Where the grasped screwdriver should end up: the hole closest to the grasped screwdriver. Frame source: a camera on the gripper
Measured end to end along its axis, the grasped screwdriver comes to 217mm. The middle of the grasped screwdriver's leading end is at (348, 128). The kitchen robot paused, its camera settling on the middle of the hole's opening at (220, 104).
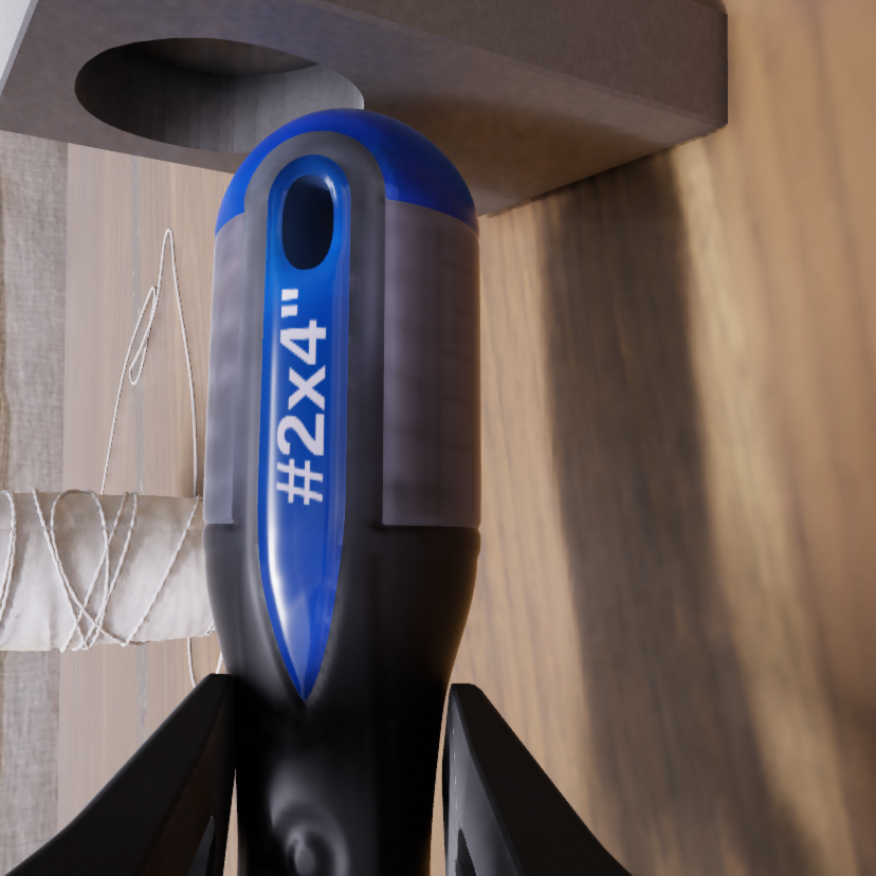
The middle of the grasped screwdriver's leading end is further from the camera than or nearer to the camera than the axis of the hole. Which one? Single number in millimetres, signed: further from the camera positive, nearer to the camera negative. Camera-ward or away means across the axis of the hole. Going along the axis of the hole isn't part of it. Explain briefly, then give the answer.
Leading end at (348, 128), hole at (220, 104)
Gap along the axis ≈ 3.6 mm
Pushed straight in, it lands at (348, 102)
Its miss has a component of 9.3 px nearer to the camera
Scale that way ≈ 2.96 px/mm
Offset = 9.3 / 2.96 = 3.1 mm
Answer: -3.1
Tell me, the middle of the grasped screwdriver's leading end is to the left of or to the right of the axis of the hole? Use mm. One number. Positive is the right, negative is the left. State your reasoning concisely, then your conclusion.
Leading end at (348, 128), hole at (220, 104)
Gap along the axis ≈ 3.6 mm
Pushed straight in, it lands at (348, 102)
Its miss has a component of 127.8 px to the right
Scale that way ≈ 7.49 px/mm
Offset = 127.8 / 7.49 = 17.1 mm
Answer: +17.1
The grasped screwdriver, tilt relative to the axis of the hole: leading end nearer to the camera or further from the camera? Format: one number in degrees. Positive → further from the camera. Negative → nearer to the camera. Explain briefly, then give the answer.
If it were straight, the grasped screwdriver would be seen about 69° from end-on
It's seen about 63° from end-on
Its back end leans 69 - 63 = 6° nearer to the camera, so its leading end points further from the camera
Answer: +6
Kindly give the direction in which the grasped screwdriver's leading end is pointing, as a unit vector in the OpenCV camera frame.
[0.02, -0.98, 0.17]
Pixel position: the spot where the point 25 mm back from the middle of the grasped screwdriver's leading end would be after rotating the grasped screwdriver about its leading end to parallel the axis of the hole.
(342, 315)
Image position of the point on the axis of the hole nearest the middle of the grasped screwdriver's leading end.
(219, 130)
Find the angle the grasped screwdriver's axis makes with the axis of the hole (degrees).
6
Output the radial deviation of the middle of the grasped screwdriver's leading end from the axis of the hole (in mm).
17.4
